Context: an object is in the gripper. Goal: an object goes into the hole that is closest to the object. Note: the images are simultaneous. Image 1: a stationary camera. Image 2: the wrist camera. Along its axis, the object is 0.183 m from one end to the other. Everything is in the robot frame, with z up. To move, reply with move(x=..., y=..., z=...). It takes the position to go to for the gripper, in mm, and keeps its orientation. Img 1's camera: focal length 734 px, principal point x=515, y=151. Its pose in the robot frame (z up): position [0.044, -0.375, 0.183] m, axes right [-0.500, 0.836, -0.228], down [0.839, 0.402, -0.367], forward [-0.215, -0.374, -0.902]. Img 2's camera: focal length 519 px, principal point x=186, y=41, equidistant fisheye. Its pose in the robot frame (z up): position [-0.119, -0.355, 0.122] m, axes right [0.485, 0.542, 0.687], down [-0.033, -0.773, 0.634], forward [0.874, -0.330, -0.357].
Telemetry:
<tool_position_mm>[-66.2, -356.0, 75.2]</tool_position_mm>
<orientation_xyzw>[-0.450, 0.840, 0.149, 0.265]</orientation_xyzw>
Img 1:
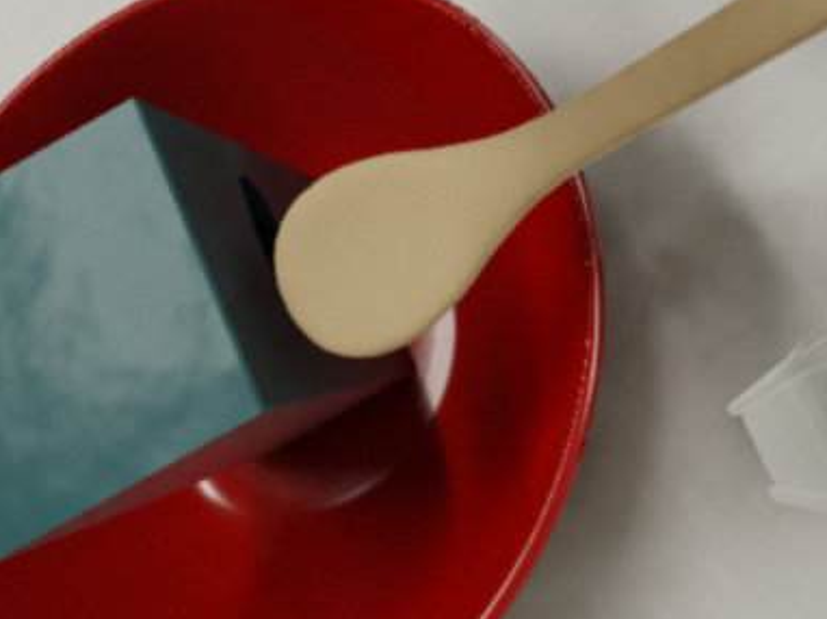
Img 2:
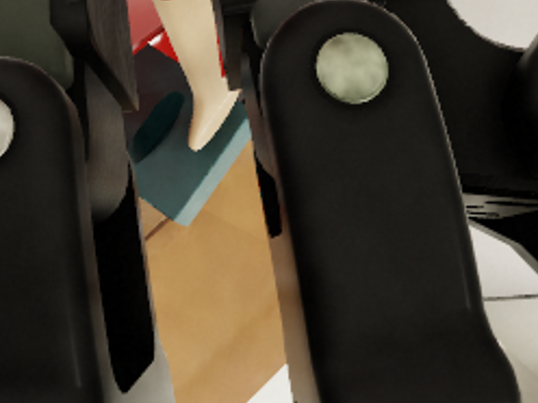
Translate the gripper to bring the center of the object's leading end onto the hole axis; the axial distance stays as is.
move(x=-75.6, y=-370.6, z=57.7)
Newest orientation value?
[-0.450, 0.840, 0.149, 0.265]
